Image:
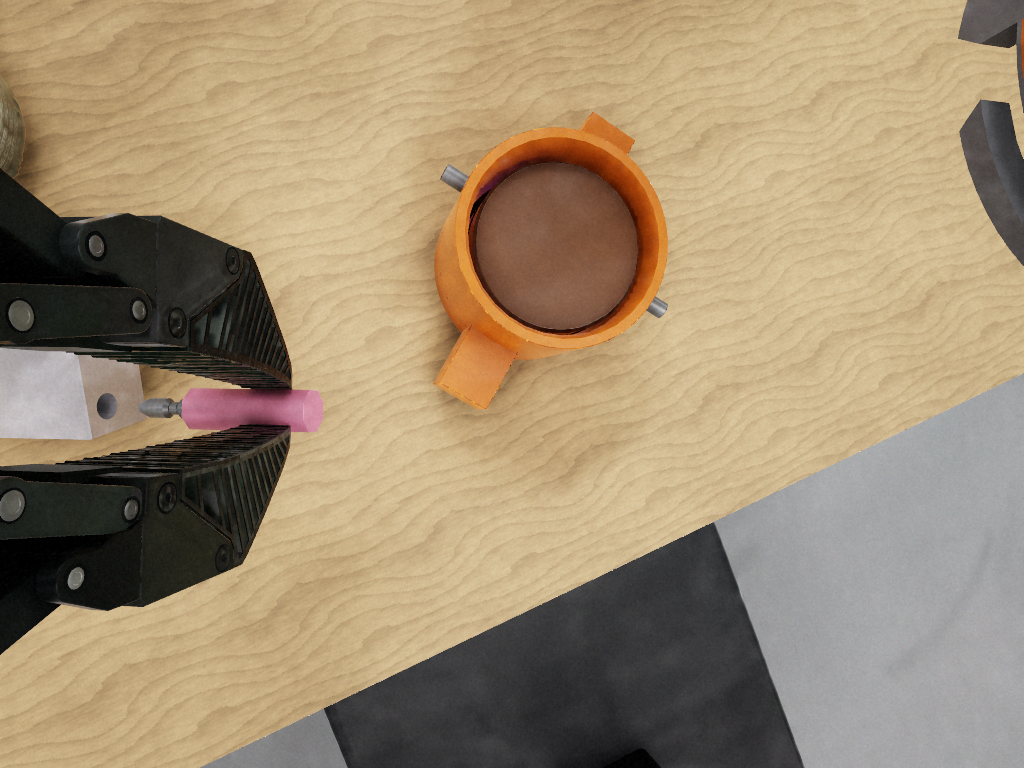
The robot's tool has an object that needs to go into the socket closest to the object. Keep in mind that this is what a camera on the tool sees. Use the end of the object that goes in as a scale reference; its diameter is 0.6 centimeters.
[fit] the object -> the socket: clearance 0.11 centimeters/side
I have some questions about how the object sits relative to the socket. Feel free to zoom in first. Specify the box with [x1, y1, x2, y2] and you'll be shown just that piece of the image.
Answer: [50, 280, 290, 520]
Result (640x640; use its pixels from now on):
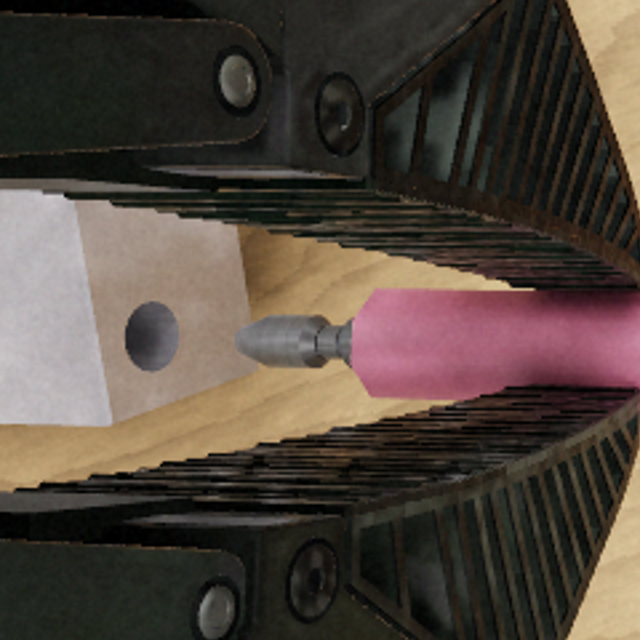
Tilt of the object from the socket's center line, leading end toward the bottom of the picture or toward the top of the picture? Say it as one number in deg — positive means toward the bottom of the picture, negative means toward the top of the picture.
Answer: -1
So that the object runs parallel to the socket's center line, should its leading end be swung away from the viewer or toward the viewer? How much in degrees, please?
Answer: 0°
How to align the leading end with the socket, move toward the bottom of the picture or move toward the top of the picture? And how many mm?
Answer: 0.3 mm up
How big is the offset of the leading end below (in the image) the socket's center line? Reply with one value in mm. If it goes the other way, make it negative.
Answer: 0.3
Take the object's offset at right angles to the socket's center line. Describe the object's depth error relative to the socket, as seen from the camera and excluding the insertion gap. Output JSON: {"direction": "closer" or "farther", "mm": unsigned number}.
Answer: {"direction": "closer", "mm": 3.8}
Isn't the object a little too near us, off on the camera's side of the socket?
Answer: Yes
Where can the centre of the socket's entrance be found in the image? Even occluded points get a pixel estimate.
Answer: [152, 336]
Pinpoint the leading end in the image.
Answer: [242, 340]
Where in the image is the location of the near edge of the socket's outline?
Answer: [124, 336]
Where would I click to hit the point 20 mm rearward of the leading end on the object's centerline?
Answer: [401, 343]
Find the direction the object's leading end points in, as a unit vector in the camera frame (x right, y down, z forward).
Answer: [-0.98, -0.01, 0.19]
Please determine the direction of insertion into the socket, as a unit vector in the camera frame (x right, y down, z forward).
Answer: [-0.98, 0.00, 0.20]
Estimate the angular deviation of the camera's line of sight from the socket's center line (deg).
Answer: 48
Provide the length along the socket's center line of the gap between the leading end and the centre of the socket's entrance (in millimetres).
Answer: 15.2
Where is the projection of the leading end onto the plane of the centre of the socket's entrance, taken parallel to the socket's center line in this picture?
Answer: [126, 339]
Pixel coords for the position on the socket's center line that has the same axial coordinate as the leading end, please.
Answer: [267, 337]
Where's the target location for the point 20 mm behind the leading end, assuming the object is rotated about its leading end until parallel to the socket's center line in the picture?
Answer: [401, 342]
